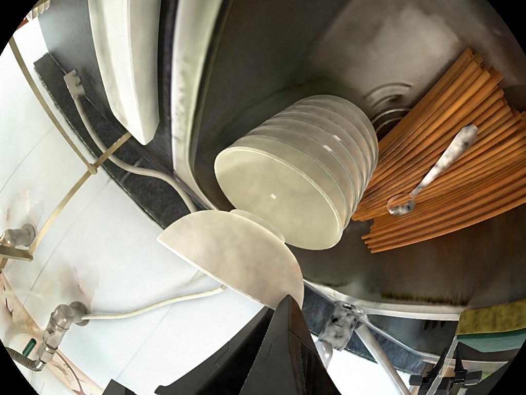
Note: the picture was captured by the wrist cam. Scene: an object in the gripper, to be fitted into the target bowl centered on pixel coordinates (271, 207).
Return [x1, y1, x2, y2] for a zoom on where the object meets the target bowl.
[160, 90, 390, 320]
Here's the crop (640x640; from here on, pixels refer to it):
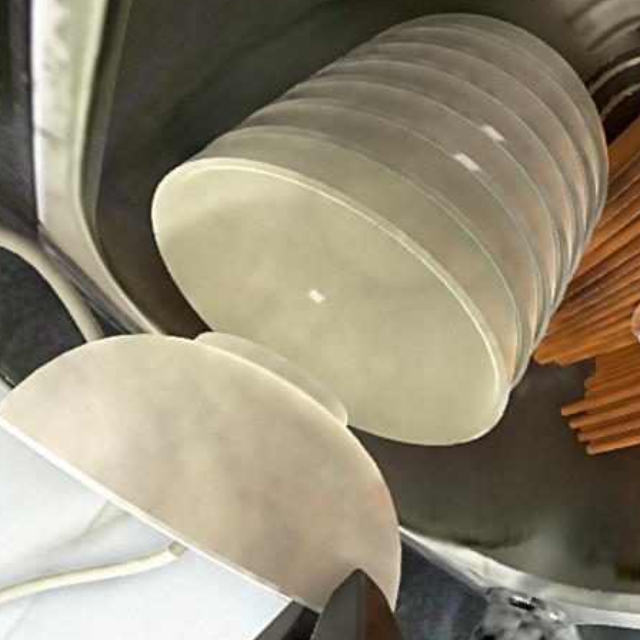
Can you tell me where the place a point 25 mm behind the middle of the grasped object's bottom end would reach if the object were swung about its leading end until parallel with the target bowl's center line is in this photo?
(219, 455)
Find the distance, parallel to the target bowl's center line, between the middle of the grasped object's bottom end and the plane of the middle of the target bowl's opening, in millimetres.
18 mm
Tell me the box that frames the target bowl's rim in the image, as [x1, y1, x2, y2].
[157, 170, 496, 439]
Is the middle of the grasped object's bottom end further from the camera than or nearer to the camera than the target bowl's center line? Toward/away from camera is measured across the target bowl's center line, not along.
Further
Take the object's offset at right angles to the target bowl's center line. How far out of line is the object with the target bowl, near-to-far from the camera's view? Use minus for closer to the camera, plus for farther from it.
+10 mm
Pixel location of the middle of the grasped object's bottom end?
(269, 384)
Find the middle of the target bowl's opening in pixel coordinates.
(311, 327)
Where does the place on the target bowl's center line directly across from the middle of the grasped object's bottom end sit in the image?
(277, 376)
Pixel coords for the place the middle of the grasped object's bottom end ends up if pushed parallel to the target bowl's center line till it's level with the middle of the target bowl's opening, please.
(302, 338)
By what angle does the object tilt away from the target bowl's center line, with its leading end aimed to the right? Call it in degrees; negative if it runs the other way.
-5
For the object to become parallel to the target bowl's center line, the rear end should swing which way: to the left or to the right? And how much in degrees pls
5° left
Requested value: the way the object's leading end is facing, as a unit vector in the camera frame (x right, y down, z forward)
[0.46, -0.77, 0.45]
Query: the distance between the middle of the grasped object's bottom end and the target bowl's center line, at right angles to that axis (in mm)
10
